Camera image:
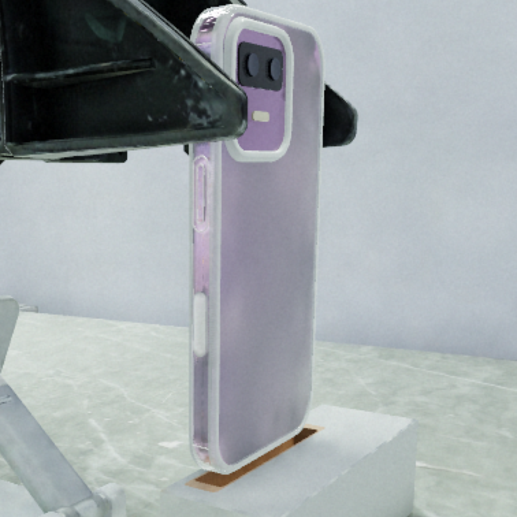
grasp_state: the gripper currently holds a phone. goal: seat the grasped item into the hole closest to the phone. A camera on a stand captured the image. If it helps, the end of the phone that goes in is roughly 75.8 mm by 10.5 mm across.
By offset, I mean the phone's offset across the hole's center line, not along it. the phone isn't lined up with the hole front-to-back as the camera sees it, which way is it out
forward, toward the camera
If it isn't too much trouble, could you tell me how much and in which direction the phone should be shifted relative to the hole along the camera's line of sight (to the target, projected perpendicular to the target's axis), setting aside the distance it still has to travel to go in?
3 mm away from the camera
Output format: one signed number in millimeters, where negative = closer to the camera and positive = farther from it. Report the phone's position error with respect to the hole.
-3
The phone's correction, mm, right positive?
2 mm
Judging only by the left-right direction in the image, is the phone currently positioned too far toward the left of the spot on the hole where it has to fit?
Yes
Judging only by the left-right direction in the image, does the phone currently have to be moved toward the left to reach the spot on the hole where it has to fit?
No
